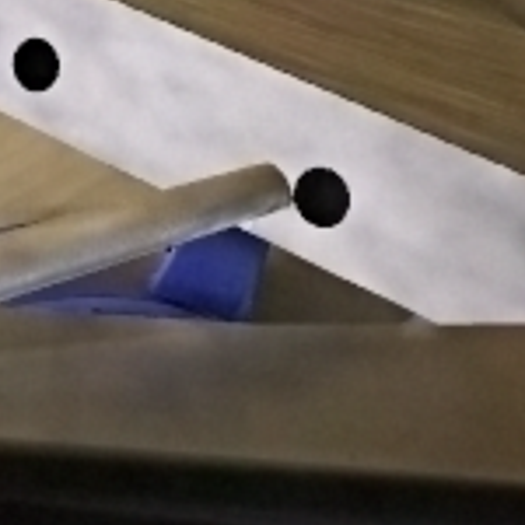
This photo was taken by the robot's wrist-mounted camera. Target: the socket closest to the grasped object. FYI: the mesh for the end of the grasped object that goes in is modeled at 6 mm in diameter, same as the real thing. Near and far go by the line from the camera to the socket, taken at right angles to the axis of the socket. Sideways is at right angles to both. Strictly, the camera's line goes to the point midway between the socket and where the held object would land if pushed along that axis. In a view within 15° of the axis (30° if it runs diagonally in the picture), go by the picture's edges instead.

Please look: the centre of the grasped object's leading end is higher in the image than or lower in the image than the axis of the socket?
higher
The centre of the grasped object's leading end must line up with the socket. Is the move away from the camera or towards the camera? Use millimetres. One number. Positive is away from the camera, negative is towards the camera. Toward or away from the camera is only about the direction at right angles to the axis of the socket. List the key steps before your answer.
Leading end at (285, 182), socket at (321, 197)
Gap along the axis ≈ 29.3 mm
Pushed straight in, it lands at (361, 159)
Its miss has a component of 49.9 px towards the camera
Scale that way ≈ 6.85 px/mm
Offset = 49.9 / 6.85 = 7.3 mm
Answer: 7.3
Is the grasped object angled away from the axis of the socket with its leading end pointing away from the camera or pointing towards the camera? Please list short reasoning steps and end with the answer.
If it were straight, the grasped object would be seen about 22° from end-on
It's seen about 28° from end-on
Its tail end leans 28 - 22 = 6° away from the camera, so its leading end points towards the camera
Answer: towards
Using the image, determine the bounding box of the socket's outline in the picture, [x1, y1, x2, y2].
[294, 167, 349, 227]
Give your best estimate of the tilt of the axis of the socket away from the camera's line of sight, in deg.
21
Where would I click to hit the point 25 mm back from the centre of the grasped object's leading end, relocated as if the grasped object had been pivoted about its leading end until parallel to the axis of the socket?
(206, 206)
